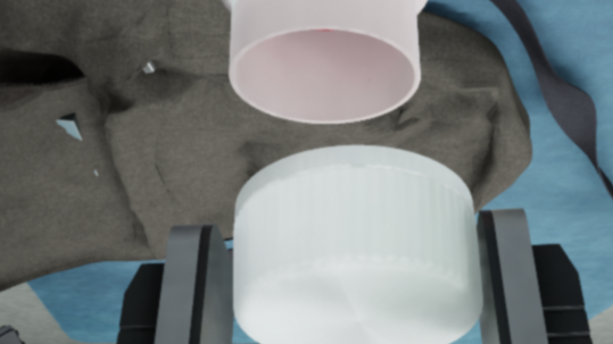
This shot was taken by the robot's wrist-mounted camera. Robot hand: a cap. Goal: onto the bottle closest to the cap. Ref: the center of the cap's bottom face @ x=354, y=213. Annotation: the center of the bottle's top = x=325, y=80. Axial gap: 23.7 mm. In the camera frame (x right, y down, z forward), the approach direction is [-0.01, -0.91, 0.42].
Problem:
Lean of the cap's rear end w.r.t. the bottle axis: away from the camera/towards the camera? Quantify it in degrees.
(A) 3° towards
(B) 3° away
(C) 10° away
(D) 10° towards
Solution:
D
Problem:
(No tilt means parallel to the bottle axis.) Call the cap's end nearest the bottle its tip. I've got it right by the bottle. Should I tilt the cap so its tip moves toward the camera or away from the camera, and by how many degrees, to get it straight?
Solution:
Tip toward the camera, 10°
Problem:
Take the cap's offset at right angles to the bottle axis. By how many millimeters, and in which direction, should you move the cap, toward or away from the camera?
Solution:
4.3 mm toward the camera
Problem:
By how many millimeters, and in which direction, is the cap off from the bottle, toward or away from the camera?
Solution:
4.3 mm away from the camera
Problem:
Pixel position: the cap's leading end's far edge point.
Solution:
x=353, y=267
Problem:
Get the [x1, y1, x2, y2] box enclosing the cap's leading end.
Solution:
[235, 144, 472, 267]
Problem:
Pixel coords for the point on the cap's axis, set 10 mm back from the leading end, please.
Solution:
x=356, y=265
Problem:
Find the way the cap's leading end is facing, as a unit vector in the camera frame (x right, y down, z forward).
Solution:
[-0.02, -0.82, 0.58]
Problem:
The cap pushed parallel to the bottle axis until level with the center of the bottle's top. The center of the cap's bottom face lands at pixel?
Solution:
x=352, y=92
